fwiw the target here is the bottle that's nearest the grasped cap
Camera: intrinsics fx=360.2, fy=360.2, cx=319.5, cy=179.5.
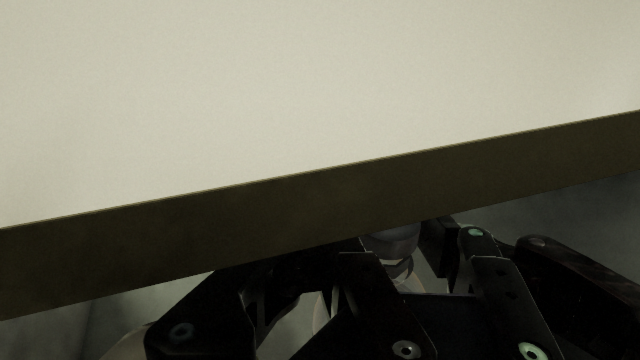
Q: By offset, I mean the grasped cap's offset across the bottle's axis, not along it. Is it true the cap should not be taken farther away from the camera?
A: Yes

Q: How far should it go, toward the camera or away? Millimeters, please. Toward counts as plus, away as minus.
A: +5.2 mm

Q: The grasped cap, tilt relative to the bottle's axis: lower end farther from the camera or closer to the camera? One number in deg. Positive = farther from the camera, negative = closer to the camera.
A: -3.9

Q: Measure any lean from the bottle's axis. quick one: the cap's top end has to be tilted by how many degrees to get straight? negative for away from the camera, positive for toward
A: +3.9°

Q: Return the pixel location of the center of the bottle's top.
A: (385, 247)

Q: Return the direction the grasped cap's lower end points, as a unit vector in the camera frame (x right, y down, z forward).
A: [0.00, 0.83, 0.56]

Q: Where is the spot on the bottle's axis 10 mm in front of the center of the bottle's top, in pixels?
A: (387, 232)

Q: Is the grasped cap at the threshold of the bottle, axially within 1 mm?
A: yes

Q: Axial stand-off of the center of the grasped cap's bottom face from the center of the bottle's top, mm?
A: 1.0 mm

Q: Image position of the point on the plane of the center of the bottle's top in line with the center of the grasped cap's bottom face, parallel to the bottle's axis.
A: (385, 239)

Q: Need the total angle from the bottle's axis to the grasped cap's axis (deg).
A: 4.0
